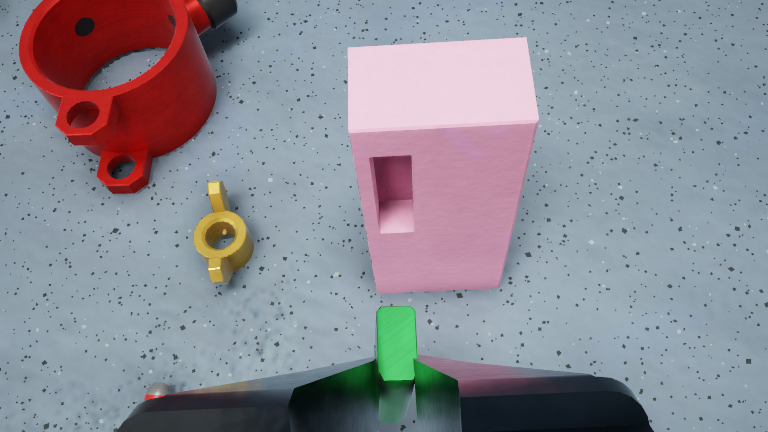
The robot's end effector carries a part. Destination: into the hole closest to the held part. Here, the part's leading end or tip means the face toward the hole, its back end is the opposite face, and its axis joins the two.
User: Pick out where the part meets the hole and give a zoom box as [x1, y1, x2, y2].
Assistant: [180, 42, 570, 432]
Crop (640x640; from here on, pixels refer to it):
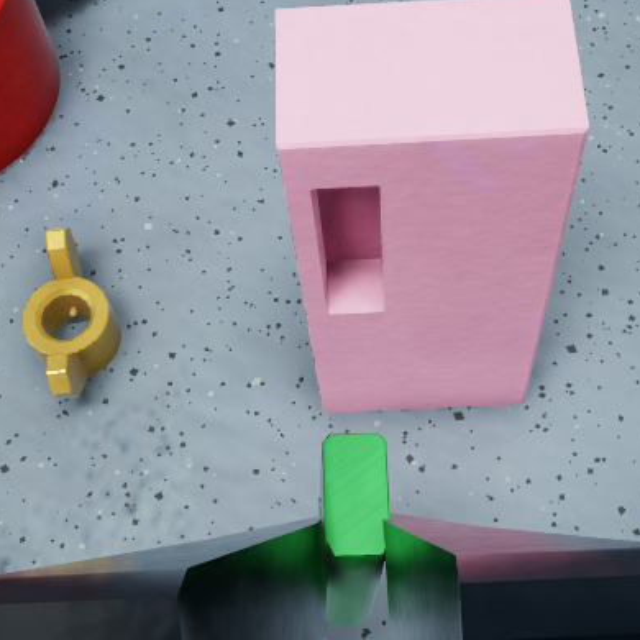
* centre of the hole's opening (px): (351, 256)
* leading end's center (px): (348, 479)
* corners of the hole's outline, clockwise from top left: (309, 189), (380, 185), (385, 311), (327, 314)
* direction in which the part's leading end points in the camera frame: [-0.03, -0.89, 0.46]
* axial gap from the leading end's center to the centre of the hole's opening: 43.3 mm
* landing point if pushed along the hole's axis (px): (341, 259)
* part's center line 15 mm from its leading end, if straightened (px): (351, 565)

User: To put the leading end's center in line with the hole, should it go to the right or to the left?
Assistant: right

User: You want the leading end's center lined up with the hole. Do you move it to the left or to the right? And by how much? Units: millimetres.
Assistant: right, 1.9 mm

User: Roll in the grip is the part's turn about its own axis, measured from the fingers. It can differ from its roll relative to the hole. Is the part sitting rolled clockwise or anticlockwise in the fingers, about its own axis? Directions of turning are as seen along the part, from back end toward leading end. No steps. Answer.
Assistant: clockwise

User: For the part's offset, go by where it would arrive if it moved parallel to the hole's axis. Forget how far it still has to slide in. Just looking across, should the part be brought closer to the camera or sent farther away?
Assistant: closer

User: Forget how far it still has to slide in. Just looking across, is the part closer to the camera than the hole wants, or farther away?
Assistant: farther away

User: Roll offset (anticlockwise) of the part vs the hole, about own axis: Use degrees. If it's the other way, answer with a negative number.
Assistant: -5
